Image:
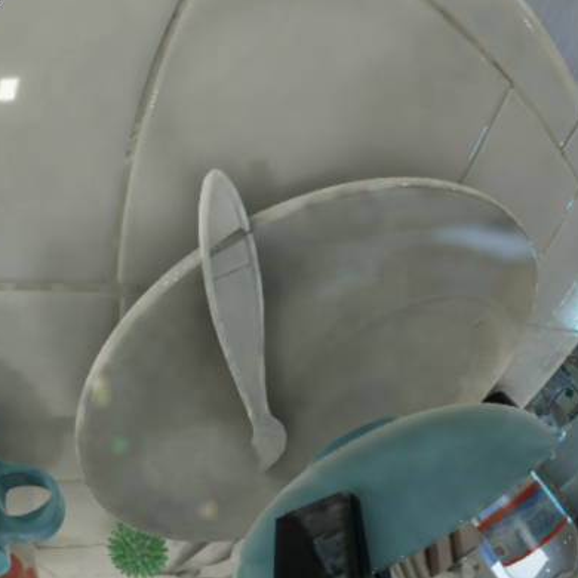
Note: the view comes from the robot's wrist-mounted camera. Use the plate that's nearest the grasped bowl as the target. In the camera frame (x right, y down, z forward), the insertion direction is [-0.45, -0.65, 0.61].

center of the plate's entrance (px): (355, 437)
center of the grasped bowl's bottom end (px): (357, 447)
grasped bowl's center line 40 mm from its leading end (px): (402, 527)
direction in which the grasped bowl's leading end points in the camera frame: [-0.44, -0.71, 0.55]
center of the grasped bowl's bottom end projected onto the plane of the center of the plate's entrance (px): (352, 440)
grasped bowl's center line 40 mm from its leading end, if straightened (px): (405, 525)
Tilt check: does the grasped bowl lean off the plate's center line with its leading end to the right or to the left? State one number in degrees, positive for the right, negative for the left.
2
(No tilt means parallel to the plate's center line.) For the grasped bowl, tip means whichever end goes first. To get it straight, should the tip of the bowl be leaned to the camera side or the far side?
Lean it 5° to the far side.
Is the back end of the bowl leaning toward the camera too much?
No
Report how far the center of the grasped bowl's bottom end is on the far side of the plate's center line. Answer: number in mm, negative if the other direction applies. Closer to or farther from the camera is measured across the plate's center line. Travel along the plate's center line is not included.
1
